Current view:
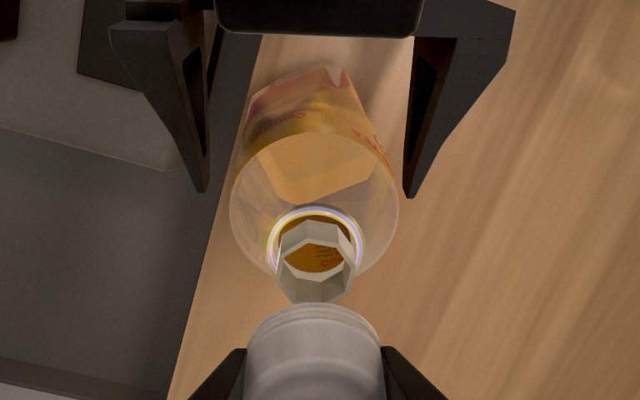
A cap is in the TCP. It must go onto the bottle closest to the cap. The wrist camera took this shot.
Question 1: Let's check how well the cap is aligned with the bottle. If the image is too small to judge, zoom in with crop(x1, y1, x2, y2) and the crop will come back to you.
crop(180, 130, 450, 400)
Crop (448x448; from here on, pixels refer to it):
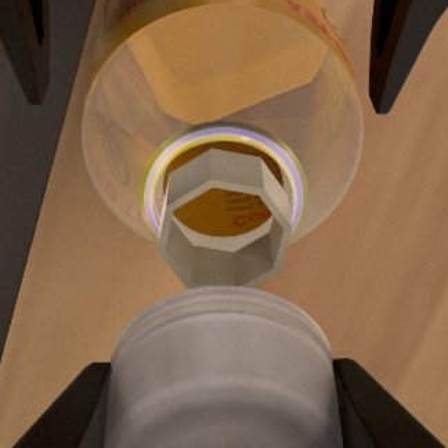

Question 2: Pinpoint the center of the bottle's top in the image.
[224, 239]

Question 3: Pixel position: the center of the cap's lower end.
[221, 373]

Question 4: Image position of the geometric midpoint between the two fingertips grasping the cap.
[221, 398]

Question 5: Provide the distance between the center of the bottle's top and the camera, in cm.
15.0 cm

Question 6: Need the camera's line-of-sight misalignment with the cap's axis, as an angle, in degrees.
45

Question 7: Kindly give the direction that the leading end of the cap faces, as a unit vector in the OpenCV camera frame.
[-0.03, -0.48, 0.88]

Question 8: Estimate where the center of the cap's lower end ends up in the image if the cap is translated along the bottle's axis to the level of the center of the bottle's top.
[220, 228]

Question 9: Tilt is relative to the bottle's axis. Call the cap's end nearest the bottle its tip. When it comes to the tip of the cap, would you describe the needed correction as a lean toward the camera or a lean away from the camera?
Away

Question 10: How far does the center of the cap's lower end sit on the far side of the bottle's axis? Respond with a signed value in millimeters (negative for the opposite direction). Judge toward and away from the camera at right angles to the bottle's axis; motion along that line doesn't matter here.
-2.3

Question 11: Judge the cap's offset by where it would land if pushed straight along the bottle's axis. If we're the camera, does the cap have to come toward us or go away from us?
away from us

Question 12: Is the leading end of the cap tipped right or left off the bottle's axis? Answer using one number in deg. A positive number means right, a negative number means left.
-1

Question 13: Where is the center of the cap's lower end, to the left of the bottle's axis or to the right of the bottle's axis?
Left
